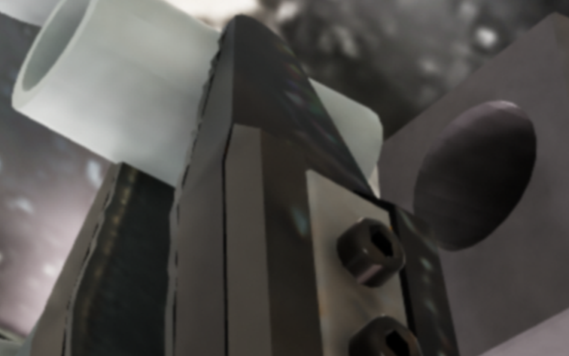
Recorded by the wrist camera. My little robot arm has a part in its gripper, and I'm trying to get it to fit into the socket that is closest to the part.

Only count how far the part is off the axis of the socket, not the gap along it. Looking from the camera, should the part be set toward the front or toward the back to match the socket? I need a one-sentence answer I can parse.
It should be set toward the front.
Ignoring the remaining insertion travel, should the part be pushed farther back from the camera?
No.
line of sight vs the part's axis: 60°
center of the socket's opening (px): (471, 174)
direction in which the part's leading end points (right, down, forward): [0.78, 0.45, 0.44]
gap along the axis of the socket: 19 mm
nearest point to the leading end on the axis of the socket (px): (348, 132)
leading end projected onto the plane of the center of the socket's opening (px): (446, 212)
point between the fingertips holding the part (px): (211, 68)
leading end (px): (323, 173)
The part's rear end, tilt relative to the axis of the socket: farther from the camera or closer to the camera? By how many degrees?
1° farther
